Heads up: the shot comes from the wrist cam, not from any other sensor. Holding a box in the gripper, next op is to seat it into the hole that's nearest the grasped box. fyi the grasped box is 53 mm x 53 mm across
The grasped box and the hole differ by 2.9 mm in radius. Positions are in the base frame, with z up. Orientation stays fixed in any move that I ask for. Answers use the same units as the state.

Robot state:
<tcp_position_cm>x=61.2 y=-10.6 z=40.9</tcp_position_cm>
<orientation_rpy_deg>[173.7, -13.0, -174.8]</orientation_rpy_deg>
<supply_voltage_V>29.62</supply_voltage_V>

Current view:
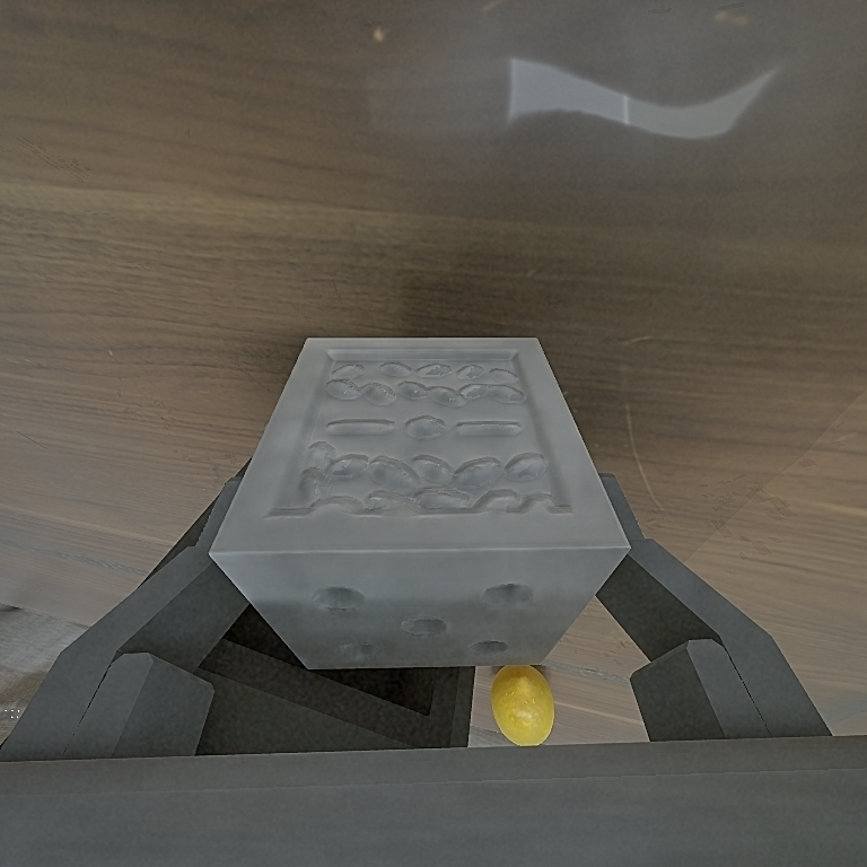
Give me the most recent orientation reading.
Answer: [173.7, -13.0, -174.8]
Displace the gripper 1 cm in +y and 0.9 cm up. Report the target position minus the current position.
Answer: x=0.0 y=1.0 z=0.9
